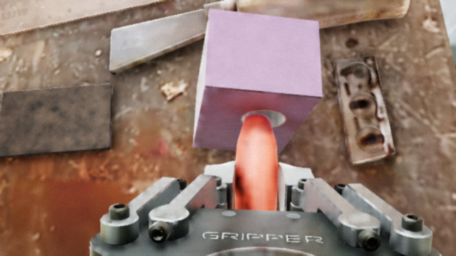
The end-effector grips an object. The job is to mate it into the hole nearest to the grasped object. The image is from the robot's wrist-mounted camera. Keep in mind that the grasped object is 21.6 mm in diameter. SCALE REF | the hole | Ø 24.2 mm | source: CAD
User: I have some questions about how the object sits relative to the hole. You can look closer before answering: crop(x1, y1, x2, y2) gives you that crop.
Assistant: crop(160, 36, 380, 256)
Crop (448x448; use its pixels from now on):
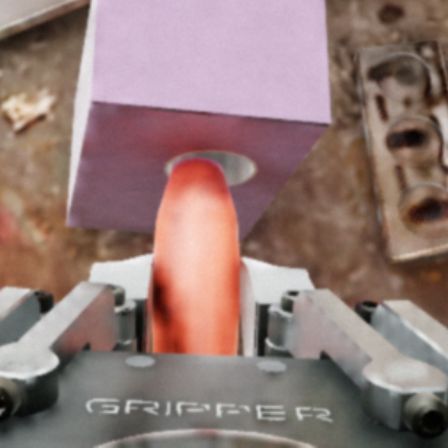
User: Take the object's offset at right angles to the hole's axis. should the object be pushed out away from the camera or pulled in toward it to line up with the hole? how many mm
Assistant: pushed out away from the camera, 12.7 mm
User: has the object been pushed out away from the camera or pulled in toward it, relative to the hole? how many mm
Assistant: pulled in toward the camera, 12.7 mm
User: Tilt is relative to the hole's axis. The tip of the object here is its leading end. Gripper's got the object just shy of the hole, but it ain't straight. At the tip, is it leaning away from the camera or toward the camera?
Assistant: Away
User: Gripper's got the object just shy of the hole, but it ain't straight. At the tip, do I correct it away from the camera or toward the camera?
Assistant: Toward
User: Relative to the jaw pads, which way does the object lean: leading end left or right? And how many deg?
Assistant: 0.2° left
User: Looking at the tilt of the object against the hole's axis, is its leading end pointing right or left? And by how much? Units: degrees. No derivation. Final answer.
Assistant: 0.0°
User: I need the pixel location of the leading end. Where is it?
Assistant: (197, 171)
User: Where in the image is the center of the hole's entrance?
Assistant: (210, 169)
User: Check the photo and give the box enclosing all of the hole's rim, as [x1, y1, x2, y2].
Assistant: [167, 151, 254, 186]
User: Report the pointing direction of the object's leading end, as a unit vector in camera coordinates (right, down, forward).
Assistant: [0.05, -0.85, 0.52]
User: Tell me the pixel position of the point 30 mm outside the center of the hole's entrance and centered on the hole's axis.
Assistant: (210, 271)
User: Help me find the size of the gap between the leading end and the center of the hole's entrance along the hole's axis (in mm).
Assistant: 6.0
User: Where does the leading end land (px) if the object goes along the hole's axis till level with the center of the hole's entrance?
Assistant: (197, 150)
